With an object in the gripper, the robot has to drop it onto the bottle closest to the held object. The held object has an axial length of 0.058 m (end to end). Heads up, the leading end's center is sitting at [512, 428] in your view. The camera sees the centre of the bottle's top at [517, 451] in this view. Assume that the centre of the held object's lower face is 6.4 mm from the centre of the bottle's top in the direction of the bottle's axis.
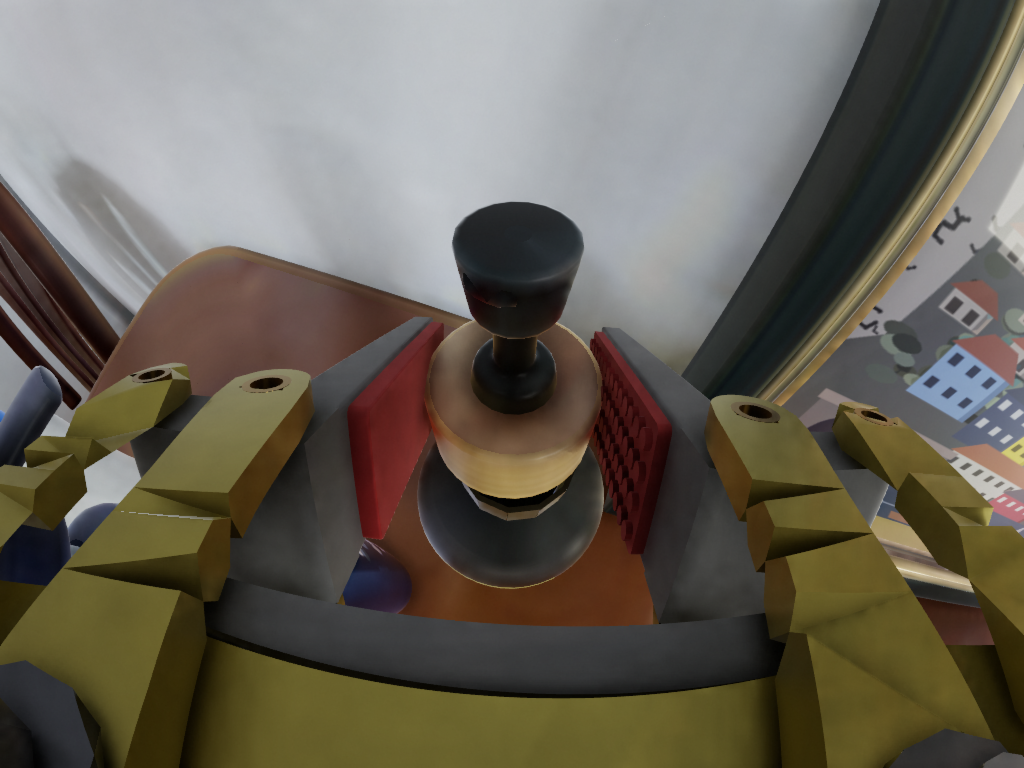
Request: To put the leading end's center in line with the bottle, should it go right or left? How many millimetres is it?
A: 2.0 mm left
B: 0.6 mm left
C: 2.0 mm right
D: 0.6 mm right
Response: C
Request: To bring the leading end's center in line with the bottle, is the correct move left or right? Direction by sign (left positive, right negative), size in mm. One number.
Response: -2.0
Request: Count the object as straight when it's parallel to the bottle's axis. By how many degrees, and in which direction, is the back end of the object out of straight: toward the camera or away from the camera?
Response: 9.9°, away from the camera
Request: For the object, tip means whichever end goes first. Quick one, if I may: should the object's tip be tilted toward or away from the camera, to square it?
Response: Away
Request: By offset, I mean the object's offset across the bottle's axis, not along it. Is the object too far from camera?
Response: Yes
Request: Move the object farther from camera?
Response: No
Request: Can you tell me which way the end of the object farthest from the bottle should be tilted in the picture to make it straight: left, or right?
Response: Right
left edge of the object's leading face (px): [437, 419]
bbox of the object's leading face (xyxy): [436, 366, 587, 500]
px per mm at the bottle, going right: 3.9
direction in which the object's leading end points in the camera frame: [-0.02, 0.55, 0.83]
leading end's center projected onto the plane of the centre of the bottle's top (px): [511, 435]
